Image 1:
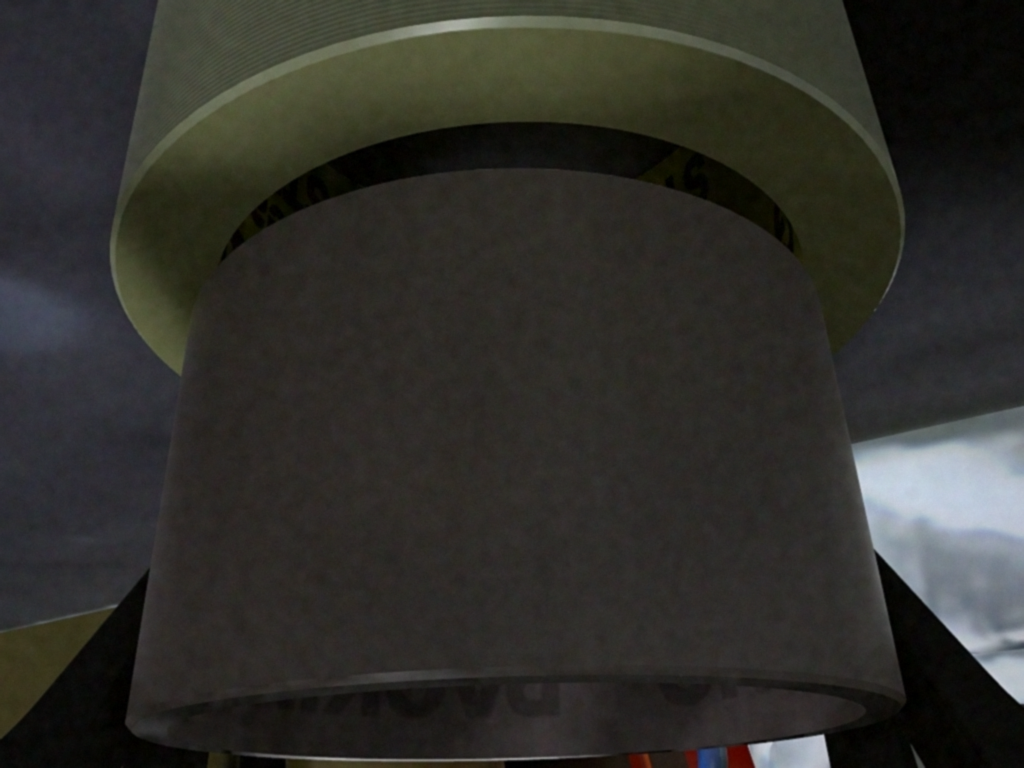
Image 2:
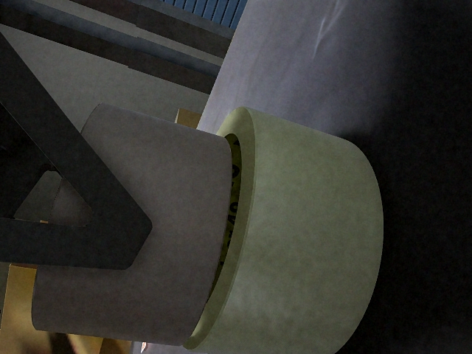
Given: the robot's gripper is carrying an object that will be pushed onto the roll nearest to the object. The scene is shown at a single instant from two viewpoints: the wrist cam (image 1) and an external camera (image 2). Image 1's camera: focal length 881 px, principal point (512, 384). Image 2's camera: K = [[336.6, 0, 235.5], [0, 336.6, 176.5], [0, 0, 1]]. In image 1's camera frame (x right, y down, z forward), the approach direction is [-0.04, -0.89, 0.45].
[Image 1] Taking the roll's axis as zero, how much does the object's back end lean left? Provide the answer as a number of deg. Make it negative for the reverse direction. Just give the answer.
1
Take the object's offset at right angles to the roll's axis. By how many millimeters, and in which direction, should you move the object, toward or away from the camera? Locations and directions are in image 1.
6.7 mm toward the camera
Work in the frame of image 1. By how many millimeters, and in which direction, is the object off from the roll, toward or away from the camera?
6.7 mm away from the camera
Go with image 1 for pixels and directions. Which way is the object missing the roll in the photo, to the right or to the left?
It's missing it to the left.
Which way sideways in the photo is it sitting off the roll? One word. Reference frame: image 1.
left
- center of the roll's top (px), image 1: (511, 325)
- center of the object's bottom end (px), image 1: (507, 366)
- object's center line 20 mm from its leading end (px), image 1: (511, 502)
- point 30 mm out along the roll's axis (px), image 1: (521, 540)
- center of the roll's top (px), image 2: (207, 220)
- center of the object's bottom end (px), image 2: (197, 234)
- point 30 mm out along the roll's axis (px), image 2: (136, 204)
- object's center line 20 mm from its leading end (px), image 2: (149, 224)
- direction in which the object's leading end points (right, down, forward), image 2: [0.93, 0.24, 0.27]
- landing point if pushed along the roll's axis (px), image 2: (203, 235)
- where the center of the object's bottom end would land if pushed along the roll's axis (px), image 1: (506, 349)
